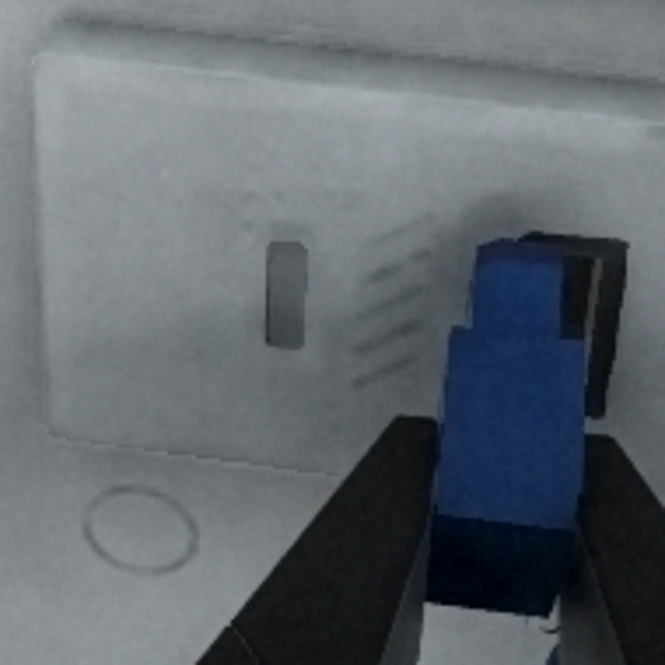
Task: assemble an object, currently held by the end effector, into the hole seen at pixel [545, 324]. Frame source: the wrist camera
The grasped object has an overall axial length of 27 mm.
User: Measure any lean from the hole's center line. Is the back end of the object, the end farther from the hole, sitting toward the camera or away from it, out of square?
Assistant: Away from it
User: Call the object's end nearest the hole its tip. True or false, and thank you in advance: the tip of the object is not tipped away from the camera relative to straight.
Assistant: True
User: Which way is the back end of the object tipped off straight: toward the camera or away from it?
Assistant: The back end is tipped away from the camera.
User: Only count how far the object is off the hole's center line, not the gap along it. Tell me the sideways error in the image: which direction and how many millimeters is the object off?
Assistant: Left, 3.7 mm
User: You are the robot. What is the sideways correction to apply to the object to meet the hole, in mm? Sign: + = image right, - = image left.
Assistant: +3.7 mm
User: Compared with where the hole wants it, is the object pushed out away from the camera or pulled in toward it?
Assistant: Pulled in
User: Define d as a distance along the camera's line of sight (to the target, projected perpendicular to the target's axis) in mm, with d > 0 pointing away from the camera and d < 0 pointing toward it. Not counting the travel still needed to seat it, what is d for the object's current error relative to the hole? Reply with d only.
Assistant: -10.5
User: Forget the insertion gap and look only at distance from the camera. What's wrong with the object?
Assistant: Too close to the camera.
